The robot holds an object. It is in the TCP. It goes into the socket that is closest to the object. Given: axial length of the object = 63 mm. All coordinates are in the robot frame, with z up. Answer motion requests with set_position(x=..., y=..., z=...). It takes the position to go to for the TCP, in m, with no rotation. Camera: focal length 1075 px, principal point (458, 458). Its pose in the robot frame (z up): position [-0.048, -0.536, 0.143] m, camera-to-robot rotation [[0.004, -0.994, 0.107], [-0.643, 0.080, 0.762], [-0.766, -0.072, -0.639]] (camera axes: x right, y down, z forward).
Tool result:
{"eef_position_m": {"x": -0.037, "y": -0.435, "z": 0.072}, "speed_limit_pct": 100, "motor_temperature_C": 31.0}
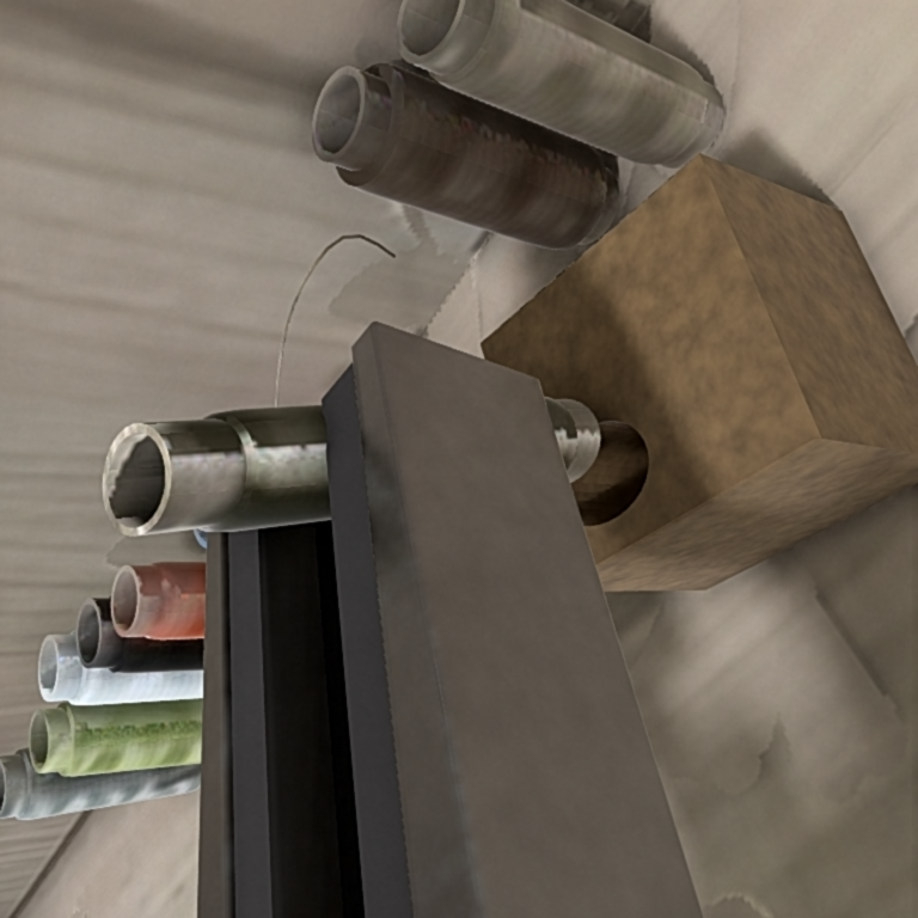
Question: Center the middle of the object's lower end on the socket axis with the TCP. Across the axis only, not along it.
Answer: set_position(x=-0.041, y=-0.439, z=0.072)
